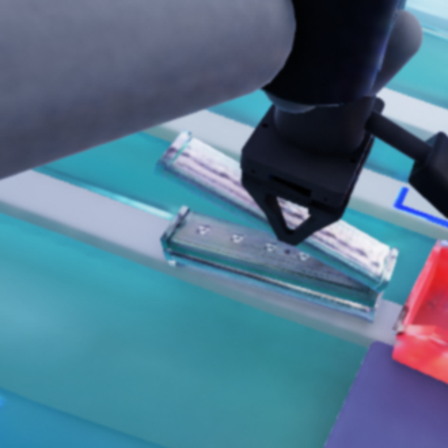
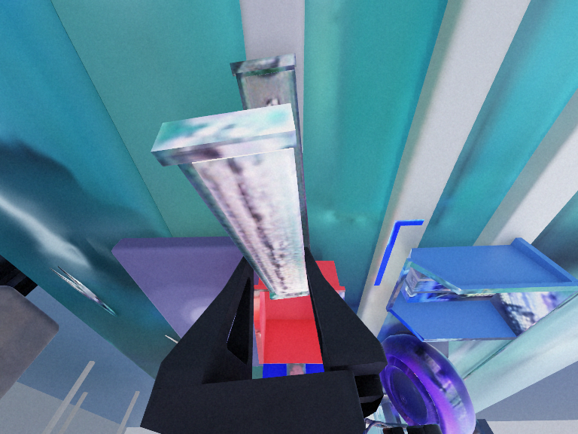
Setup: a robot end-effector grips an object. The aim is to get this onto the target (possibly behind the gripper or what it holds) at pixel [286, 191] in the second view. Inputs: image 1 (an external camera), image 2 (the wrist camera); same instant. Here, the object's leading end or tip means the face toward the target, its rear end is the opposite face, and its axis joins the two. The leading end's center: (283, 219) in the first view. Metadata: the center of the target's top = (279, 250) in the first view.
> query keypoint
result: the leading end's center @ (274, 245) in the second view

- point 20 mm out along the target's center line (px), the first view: (278, 236)
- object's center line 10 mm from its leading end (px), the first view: (287, 212)
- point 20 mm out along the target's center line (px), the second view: (286, 204)
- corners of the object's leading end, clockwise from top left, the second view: (162, 122), (290, 103), (307, 281), (270, 286)
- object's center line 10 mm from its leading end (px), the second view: (275, 259)
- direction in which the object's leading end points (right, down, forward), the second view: [-0.09, -0.83, 0.55]
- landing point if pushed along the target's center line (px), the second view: (277, 200)
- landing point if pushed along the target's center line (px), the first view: (284, 261)
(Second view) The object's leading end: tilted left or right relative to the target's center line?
left
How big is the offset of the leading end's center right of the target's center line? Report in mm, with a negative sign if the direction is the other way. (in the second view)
-8
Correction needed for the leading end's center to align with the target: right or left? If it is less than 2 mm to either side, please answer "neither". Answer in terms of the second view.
right
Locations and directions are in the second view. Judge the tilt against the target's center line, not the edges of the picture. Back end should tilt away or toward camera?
toward
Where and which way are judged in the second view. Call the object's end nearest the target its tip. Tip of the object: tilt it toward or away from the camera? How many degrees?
Away, 19.5°
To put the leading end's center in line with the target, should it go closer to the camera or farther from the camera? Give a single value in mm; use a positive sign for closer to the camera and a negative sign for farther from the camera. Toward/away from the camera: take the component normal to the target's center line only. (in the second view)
9
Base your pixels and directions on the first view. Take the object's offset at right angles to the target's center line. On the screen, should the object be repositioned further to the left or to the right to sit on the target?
It should be repositioned further to the left.
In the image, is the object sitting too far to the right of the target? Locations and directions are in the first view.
Yes
